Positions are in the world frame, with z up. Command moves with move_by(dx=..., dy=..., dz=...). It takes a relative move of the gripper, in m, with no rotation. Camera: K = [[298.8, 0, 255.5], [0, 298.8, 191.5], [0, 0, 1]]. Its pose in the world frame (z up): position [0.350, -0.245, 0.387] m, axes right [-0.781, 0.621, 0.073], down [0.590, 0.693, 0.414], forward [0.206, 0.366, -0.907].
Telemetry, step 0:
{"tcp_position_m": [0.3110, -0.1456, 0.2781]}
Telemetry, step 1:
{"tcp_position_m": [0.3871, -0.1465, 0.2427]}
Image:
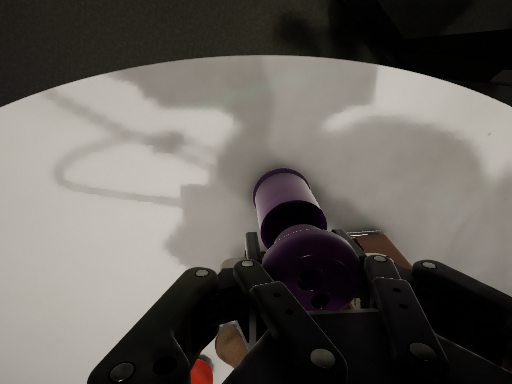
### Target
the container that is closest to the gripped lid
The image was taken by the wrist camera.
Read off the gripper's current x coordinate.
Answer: 0.3871 m
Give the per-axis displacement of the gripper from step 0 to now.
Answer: [0.0761, -0.0009, -0.0354]
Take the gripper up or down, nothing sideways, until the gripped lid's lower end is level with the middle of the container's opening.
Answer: move_by(dx=0.0000, dy=0.0000, dz=-0.0327)
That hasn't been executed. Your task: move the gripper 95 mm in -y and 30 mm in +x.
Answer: move_by(dx=0.0300, dy=-0.0950, dz=0.0000)
